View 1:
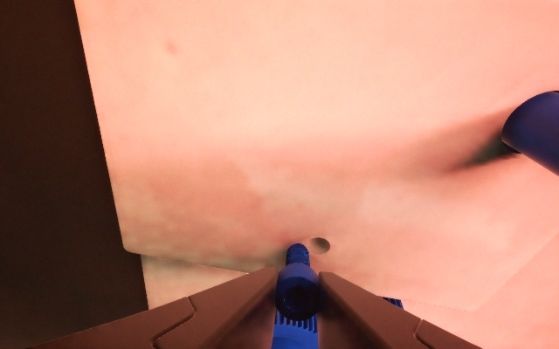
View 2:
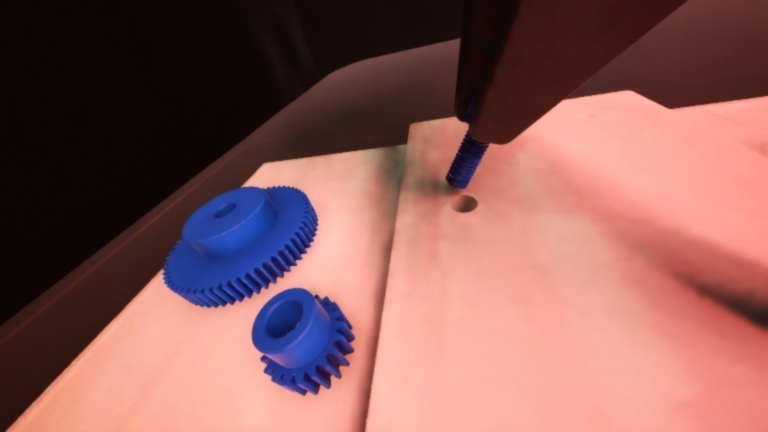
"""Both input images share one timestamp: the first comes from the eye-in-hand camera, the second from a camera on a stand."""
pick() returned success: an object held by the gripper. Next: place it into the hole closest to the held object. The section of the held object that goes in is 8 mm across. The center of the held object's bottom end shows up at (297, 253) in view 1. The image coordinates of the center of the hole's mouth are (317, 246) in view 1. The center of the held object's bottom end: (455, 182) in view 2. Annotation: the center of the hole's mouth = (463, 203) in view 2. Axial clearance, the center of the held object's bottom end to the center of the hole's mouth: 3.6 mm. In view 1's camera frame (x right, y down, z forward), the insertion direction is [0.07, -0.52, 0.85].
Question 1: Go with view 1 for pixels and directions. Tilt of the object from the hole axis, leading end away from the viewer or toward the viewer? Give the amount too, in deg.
Away, 24.8 deg

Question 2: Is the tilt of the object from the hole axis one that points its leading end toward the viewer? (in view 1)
No
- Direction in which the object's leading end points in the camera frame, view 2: [-0.22, 0.74, 0.63]
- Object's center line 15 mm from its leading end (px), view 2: (475, 142)
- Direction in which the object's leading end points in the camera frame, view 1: [0.07, -0.12, 0.99]
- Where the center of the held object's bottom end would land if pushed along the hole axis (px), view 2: (455, 190)
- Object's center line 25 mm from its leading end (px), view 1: (297, 293)
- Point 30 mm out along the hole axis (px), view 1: (324, 329)
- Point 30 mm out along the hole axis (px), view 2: (464, 112)

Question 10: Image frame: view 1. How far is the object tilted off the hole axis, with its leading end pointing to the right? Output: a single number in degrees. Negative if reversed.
-1.2
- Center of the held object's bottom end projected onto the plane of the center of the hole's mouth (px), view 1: (297, 246)

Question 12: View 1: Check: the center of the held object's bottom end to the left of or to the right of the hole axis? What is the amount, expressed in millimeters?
Left, 7.4 mm

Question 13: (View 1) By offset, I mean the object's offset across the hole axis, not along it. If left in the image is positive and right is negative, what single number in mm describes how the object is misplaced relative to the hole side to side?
+7.4 mm
